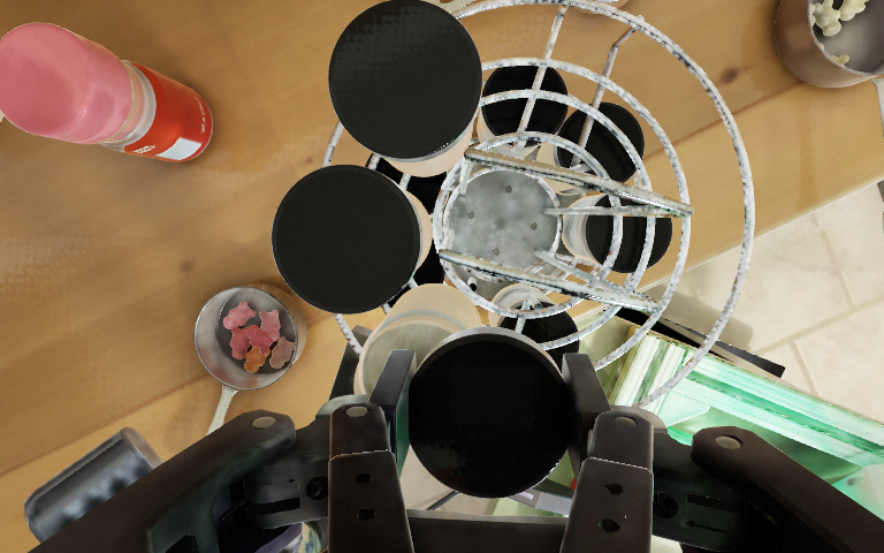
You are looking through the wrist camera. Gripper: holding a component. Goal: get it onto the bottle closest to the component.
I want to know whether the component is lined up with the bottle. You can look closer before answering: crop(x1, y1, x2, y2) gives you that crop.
crop(280, 113, 720, 553)
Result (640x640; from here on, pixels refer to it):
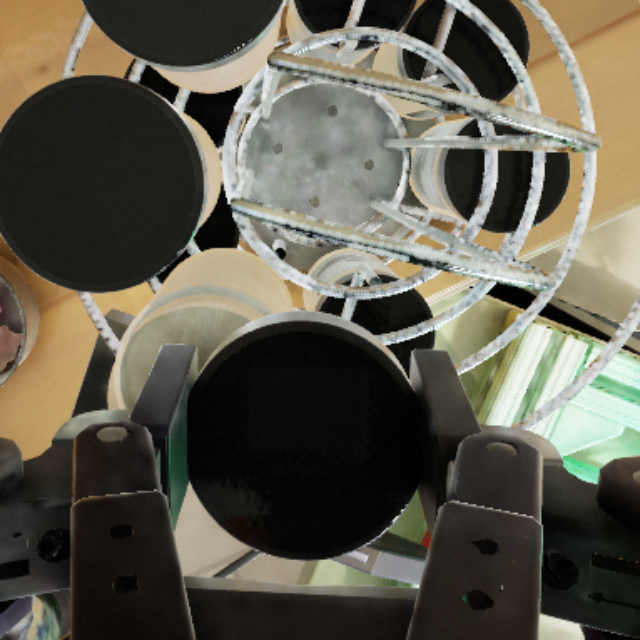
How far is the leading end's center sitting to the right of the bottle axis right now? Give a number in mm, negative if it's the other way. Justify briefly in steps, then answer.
Leading end at (302, 423), bottle at (206, 382)
Gap along the axis ≈ 23.3 mm
Pushed straight on, it lands at (297, 389)
Its miss has a component of 91.1 px to the right
Scale that way ≈ 4.41 px/mm
Offset = 91.1 / 4.41 = 20.7 mm
Final answer: 20.7
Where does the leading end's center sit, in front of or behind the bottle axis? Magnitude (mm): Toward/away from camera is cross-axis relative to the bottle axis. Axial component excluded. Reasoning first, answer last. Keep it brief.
Leading end at (302, 423), bottle at (206, 382)
Gap along the axis ≈ 23.3 mm
Pushed straight on, it lands at (297, 389)
Its miss has a component of 1.8 px away from the viewer
Scale that way ≈ 4.31 px/mm
Offset = 1.8 / 4.31 = 0.4 mm
Final answer: 0.4 mm behind
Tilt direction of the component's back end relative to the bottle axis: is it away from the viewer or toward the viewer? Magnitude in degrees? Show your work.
If it were straight, the component would be seen about 19° from end-on
It's seen about 17° from end-on
Its back end leans 19 - 17 = 2° toward the viewer, so its leading end points away from the viewer
Final answer: 2° toward
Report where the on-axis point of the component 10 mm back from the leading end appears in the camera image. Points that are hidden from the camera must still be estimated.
(301, 439)
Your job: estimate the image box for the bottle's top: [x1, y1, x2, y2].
[125, 300, 289, 461]
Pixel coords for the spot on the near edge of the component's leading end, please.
(308, 310)
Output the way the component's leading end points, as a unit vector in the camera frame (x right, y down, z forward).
[0.10, -0.07, 0.99]
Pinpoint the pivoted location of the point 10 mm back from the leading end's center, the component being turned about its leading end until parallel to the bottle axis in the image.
(305, 441)
